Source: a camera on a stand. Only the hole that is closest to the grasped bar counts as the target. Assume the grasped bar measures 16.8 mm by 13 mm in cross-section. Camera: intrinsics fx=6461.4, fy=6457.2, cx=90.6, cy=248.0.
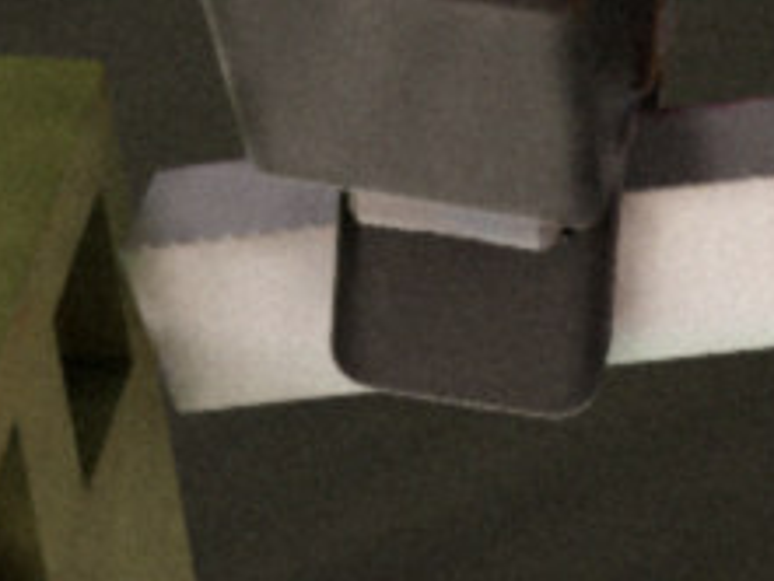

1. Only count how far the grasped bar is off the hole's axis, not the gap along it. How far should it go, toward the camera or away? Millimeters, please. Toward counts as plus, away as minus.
+2.2 mm
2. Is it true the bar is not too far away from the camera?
No
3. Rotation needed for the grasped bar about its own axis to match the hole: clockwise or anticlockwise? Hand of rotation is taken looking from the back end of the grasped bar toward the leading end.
Anticlockwise
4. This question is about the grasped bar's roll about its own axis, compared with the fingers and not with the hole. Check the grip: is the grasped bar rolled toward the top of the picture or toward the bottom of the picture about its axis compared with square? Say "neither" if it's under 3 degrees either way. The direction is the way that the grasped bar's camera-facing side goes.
Up
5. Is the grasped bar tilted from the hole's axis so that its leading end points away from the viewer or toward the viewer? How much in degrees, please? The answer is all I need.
Away, 9 degrees
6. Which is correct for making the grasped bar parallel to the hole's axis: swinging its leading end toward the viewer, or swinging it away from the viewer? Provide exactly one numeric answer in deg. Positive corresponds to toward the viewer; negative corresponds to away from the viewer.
9
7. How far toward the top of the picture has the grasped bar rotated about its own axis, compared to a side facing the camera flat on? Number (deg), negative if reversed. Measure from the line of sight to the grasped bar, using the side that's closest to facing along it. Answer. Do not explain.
-31
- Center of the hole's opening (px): [93, 340]
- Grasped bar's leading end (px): [163, 292]
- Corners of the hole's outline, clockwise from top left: [100, 182], [132, 362], [85, 498], [51, 317]
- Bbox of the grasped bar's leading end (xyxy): [112, 168, 213, 417]
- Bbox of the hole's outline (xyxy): [51, 182, 132, 498]
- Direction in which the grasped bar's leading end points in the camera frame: [-0.91, 0.11, 0.40]
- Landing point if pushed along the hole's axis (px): [103, 288]
